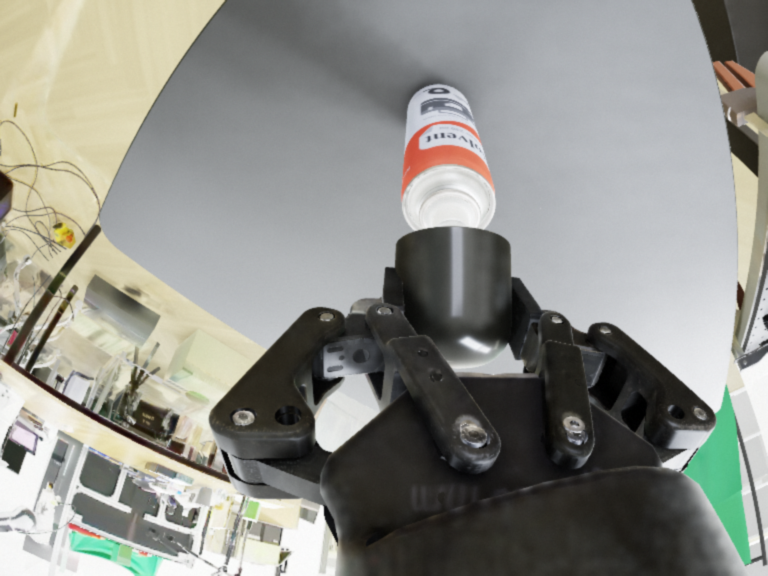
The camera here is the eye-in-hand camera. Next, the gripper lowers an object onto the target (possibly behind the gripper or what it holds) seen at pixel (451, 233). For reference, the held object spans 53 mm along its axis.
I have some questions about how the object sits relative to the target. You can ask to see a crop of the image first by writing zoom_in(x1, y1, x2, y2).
zoom_in(290, 110, 580, 400)
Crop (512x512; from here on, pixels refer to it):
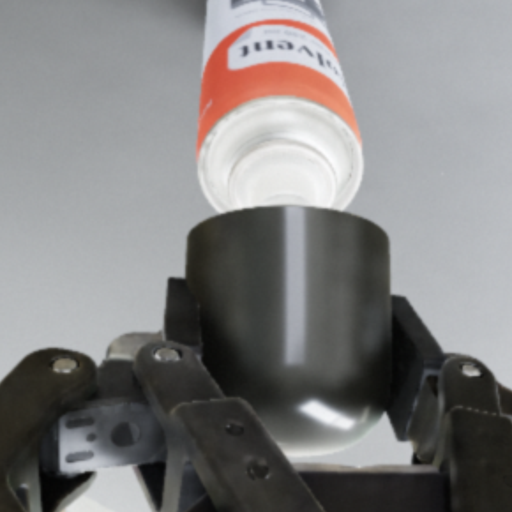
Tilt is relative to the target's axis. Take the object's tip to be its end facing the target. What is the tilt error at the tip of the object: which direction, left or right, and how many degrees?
Right, 5°
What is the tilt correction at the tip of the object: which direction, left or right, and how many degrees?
Left, 5°
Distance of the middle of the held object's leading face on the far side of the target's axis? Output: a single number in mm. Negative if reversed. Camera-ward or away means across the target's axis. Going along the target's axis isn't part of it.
-4
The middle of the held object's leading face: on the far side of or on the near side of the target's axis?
Near side
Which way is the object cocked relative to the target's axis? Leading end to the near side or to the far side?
Near side
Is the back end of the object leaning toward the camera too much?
No
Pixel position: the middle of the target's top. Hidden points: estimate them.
[285, 218]
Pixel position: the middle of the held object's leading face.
[288, 244]
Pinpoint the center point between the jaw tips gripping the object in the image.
[281, 314]
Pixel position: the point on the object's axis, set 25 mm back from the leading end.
[286, 340]
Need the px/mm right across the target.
3.6
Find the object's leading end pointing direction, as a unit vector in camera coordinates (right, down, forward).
[0.06, -0.97, 0.23]
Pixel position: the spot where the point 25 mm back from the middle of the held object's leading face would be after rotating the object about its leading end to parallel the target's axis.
[293, 317]
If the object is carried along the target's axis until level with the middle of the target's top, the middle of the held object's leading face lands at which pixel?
[284, 207]
